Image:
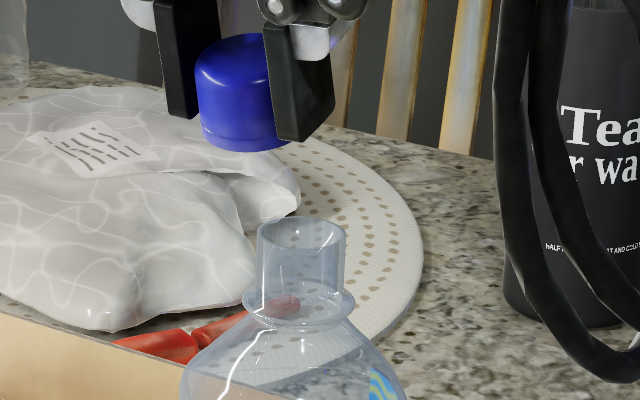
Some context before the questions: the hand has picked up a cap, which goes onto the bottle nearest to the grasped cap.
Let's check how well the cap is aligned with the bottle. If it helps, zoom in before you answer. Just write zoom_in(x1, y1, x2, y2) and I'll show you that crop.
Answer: zoom_in(100, 30, 380, 310)
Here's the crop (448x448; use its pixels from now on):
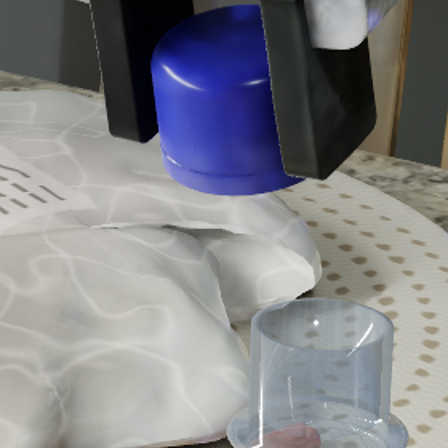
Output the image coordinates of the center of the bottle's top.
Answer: [322, 325]
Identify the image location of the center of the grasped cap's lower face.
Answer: [250, 151]
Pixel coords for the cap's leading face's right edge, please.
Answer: [338, 144]
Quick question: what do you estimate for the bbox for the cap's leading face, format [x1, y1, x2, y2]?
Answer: [163, 106, 337, 196]
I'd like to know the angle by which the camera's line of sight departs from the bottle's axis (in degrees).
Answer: 67°
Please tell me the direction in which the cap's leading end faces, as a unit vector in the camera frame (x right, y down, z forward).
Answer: [0.10, 0.84, 0.53]
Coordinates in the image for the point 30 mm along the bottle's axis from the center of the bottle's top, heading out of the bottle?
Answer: [329, 165]
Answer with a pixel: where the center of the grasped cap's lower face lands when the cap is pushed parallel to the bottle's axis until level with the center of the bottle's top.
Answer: [244, 322]
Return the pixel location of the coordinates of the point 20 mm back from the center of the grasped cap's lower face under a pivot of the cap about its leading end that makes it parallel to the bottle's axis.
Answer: [254, 41]
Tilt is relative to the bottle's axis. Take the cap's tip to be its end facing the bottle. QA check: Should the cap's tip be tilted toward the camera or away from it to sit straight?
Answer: The tip should be tilted 10° toward the camera.
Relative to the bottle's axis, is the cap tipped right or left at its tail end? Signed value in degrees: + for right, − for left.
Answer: -8
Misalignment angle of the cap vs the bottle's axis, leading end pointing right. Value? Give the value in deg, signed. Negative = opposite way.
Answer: +8
